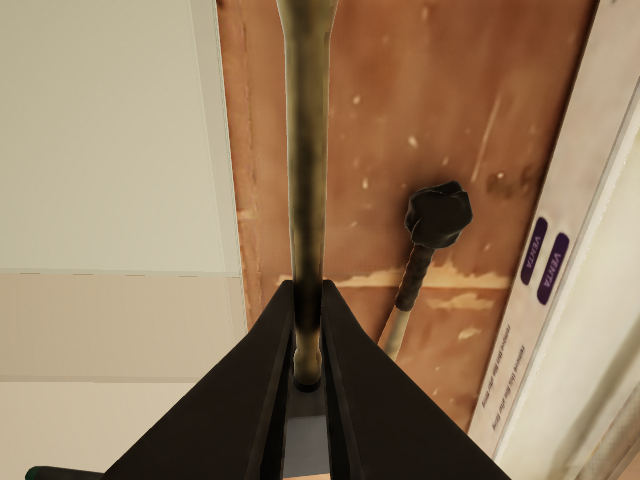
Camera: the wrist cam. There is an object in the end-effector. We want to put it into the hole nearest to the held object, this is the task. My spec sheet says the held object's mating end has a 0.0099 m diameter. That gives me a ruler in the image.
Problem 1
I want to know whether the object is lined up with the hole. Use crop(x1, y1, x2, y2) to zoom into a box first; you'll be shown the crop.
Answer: crop(220, 290, 350, 420)
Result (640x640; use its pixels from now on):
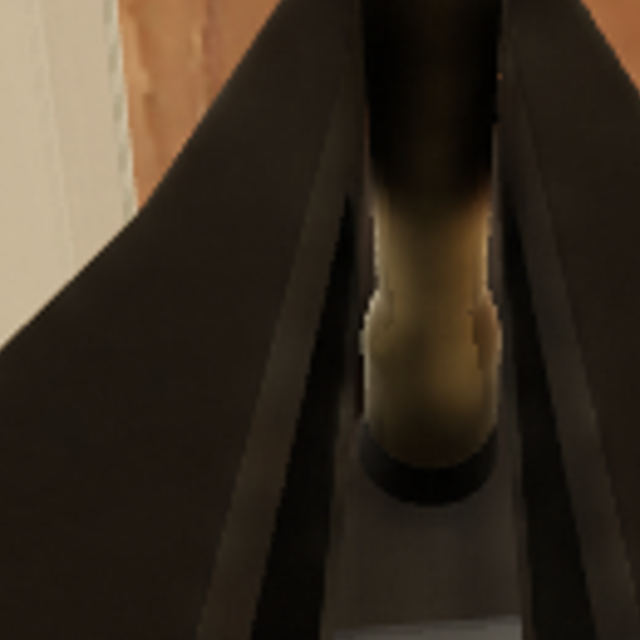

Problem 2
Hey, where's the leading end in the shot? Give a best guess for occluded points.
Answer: (431, 414)

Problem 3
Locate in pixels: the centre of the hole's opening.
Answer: (427, 442)

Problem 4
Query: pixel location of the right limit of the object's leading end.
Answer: (497, 421)

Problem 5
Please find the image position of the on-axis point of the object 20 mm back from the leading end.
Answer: (431, 233)

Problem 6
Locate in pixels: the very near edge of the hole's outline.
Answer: (416, 505)

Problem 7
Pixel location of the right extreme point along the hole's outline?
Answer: (498, 454)

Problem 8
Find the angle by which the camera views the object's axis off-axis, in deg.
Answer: 35.8°

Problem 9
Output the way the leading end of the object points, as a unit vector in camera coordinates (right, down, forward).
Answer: [-0.02, 0.84, 0.54]

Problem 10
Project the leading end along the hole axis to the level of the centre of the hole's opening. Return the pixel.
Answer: (427, 438)

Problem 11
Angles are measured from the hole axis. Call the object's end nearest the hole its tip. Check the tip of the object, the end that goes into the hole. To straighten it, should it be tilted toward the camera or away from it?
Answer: Toward the camera

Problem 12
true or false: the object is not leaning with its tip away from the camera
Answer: false

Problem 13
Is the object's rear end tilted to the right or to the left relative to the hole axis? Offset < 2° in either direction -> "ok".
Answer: Left

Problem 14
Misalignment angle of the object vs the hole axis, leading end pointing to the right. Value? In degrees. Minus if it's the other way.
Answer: 5.8
